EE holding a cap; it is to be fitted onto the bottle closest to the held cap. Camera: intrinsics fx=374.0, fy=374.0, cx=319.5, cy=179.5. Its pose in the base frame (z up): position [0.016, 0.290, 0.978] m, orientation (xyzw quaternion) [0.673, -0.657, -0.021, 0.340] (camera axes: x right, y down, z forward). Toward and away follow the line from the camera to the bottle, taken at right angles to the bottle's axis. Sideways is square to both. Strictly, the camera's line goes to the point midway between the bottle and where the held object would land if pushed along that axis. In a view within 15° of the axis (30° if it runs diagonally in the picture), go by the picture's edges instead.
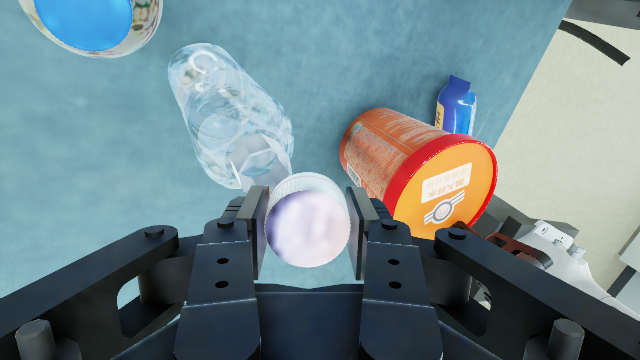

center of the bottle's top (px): [266, 173]
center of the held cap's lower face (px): [307, 209]
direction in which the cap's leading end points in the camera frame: [-0.03, -0.30, 0.95]
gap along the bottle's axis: 3.32 cm
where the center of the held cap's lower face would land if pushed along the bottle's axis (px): [280, 171]
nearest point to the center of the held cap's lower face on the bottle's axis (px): [291, 212]

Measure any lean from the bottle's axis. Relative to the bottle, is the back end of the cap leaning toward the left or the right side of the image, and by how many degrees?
Toward the left side, 13 degrees

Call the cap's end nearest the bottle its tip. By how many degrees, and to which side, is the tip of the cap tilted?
13° to the right

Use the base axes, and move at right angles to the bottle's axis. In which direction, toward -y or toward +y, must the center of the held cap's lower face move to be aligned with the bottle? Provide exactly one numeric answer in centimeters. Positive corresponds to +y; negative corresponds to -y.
0.71

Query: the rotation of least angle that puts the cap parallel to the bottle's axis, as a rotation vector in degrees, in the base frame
[24, -12, 0]

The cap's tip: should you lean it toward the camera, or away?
toward

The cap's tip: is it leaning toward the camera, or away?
away

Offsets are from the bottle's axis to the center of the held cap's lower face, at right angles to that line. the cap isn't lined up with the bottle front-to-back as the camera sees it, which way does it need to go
forward, toward the camera

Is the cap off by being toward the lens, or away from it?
Away from the lens, 3.8 mm.
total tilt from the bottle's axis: 27 degrees
